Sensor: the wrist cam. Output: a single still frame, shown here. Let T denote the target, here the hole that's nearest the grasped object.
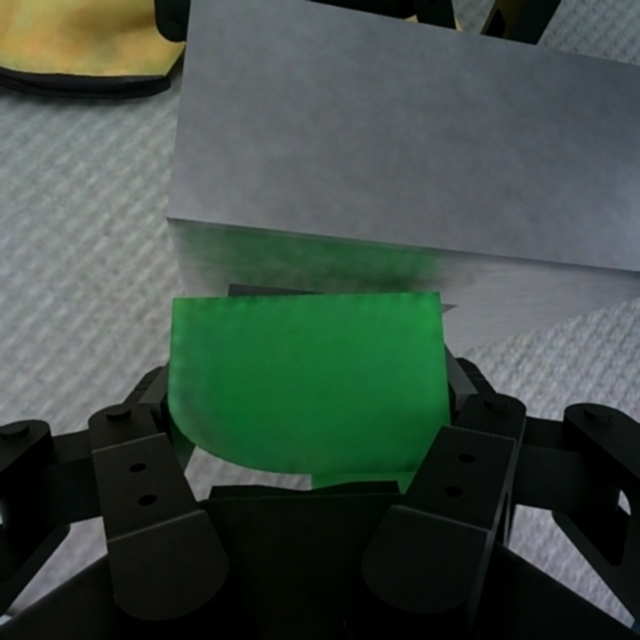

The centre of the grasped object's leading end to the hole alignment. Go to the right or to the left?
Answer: right
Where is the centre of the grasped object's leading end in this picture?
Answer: (310, 327)
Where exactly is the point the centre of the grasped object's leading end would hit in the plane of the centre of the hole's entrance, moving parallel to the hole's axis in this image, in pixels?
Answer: (311, 306)
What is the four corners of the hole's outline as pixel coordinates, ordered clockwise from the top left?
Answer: (228, 283), (459, 305), (386, 341), (225, 328)
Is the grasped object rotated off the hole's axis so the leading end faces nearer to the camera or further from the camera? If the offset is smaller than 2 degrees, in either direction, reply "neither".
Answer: further
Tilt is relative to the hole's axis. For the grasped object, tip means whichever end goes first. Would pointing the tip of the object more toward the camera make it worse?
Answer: No
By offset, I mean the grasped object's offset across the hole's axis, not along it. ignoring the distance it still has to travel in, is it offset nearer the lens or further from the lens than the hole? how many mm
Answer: nearer the lens, 16.6 mm
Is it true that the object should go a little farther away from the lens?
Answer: Yes
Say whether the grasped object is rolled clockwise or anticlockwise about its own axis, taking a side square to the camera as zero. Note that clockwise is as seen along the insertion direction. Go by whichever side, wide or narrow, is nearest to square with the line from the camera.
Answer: anticlockwise
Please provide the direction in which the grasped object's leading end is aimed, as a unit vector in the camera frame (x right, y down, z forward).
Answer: [-0.02, -0.97, 0.26]
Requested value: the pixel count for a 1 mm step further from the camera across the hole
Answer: 0.6
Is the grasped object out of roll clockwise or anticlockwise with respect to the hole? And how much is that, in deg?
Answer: 11.8 degrees anticlockwise
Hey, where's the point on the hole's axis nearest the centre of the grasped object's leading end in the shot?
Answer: (323, 338)
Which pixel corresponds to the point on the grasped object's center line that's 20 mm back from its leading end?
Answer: (311, 396)
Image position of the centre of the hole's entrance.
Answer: (324, 318)
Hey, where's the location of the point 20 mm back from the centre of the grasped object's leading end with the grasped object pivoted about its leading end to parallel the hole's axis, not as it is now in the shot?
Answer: (306, 396)
